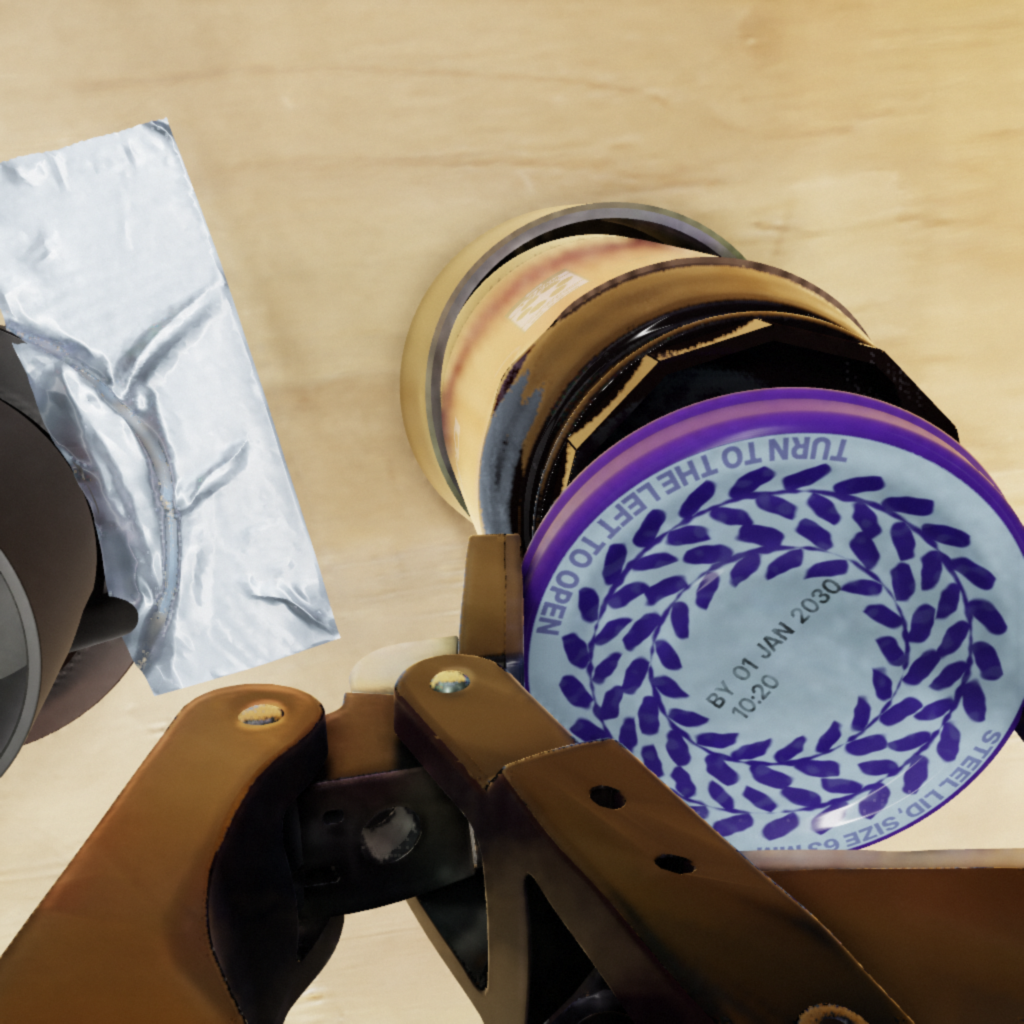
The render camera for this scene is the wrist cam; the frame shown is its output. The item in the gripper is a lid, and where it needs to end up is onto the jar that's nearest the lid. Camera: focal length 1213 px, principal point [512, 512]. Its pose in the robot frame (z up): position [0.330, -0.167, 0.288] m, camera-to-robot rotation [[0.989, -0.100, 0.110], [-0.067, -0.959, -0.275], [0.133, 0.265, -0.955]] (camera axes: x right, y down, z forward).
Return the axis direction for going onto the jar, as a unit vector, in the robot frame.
[0.00, 0.00, -1.00]
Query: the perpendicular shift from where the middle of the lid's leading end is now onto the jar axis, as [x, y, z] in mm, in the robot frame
[3.4, 7.6, 0.0]
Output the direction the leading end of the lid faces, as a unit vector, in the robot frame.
[0.14, 0.17, -0.98]
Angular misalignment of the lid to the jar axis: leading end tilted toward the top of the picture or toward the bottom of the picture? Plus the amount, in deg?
10° up
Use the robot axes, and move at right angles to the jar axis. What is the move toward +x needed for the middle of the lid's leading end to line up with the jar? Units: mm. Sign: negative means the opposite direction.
3.4
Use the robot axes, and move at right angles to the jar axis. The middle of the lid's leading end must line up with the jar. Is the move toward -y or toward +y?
+y
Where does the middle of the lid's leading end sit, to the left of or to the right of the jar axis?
left
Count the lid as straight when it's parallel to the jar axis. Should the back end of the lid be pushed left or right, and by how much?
Right, 7°
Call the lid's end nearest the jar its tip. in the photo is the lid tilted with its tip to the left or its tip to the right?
right
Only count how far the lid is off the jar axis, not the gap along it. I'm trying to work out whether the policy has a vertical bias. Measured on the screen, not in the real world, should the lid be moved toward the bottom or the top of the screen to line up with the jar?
Top
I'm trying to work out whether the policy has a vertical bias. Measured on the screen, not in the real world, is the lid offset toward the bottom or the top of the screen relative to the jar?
Bottom
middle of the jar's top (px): [767, 547]
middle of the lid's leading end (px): [766, 627]
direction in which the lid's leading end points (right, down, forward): [0.00, -0.44, 0.90]
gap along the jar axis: 9.3 mm
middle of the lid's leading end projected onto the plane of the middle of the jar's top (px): [743, 603]
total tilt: 13°
